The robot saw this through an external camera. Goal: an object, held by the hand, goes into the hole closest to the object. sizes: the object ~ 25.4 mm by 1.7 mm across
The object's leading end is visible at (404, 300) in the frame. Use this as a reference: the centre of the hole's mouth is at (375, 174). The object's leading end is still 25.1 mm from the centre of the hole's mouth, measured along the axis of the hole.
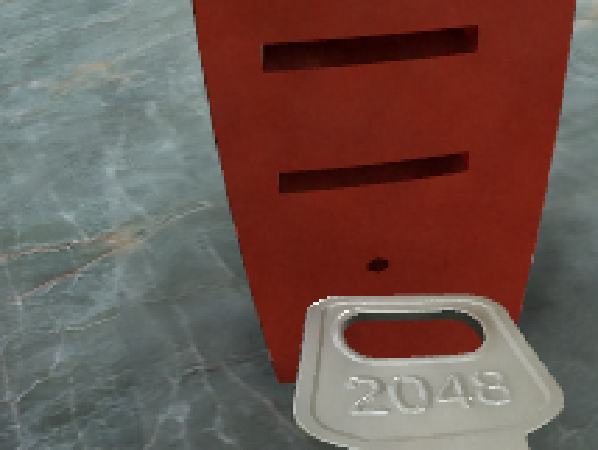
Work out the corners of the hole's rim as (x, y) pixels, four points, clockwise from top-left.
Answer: (276, 173), (469, 151), (468, 171), (279, 193)
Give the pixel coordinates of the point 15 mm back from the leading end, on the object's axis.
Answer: (434, 412)
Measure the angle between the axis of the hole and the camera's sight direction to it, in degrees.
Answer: 42.6 deg
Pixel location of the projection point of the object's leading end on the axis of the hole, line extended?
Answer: (412, 314)
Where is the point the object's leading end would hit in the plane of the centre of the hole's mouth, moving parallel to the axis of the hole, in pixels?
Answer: (368, 158)
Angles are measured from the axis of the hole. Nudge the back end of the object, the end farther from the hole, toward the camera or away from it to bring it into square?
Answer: Away from it
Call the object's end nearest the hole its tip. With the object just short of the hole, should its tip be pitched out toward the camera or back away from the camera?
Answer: Out toward the camera
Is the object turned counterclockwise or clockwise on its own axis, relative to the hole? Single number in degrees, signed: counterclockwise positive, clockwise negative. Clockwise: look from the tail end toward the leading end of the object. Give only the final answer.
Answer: -12.1
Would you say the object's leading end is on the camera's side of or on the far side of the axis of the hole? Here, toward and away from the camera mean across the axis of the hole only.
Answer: camera's side
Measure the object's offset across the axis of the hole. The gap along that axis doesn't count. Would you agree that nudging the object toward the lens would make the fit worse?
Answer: Yes
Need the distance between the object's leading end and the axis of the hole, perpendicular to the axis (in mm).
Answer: 3.3 mm
